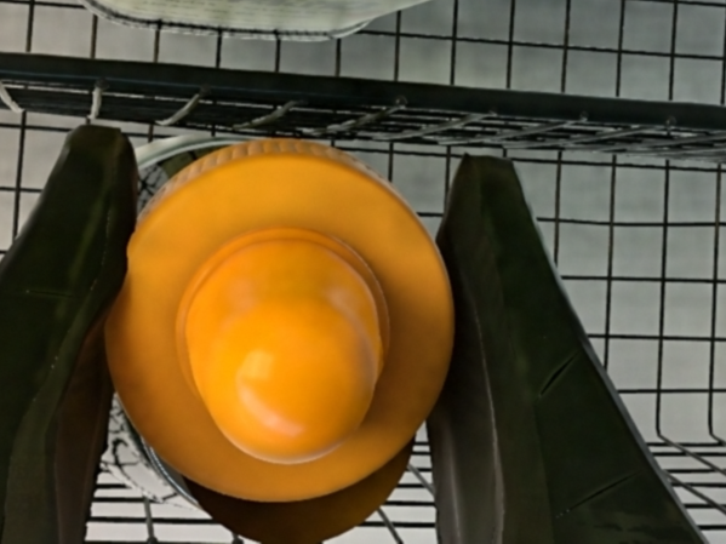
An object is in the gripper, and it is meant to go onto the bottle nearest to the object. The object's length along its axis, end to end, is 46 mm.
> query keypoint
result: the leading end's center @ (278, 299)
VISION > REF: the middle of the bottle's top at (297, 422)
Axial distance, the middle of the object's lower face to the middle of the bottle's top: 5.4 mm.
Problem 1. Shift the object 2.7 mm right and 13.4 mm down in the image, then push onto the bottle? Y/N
No. Tilt the object's tail end 6 deg right, pivoting on its leading end. Then make that move, and push it straight on.
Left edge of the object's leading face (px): (114, 302)
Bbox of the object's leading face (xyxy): [114, 138, 437, 459]
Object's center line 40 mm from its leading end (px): (293, 377)
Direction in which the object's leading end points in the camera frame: [-0.14, 0.02, 0.99]
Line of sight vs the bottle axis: 15 deg
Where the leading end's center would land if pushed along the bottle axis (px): (271, 292)
